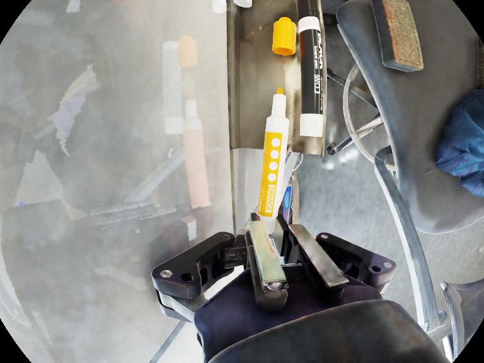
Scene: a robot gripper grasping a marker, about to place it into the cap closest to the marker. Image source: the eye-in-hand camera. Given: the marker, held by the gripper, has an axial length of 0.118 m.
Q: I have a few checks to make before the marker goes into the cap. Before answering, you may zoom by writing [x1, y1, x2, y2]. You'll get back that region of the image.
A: [210, 40, 320, 150]
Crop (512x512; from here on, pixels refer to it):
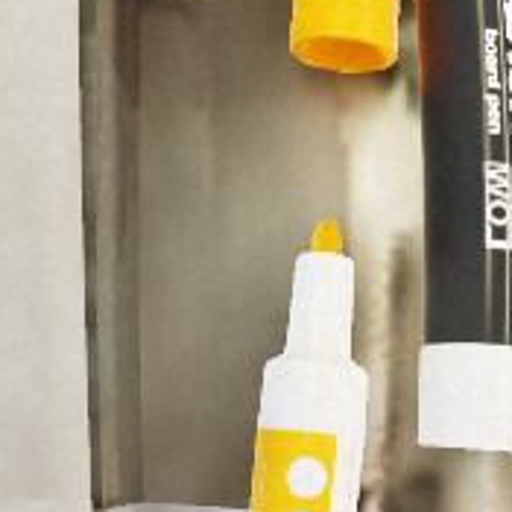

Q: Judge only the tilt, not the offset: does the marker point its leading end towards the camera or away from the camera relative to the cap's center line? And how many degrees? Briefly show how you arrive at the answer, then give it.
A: If it were straight, the marker would be seen about 79° from end-on
It's seen about 74° from end-on
Its rear end leans 79 - 74 = 5° towards the camera, so its leading end points away from the camera
=> 5° away
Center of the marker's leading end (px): [328, 222]
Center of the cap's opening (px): [343, 54]
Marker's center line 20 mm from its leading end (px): [319, 338]
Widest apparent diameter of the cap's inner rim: 83 px
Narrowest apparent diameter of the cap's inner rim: 29 px
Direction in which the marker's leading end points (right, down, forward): [0.08, -0.97, -0.23]
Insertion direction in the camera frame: [0.07, -0.95, -0.31]
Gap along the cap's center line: 30.7 mm
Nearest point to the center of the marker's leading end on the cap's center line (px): [332, 222]
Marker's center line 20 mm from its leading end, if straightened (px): [318, 339]
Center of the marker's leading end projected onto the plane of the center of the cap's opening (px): [338, 53]
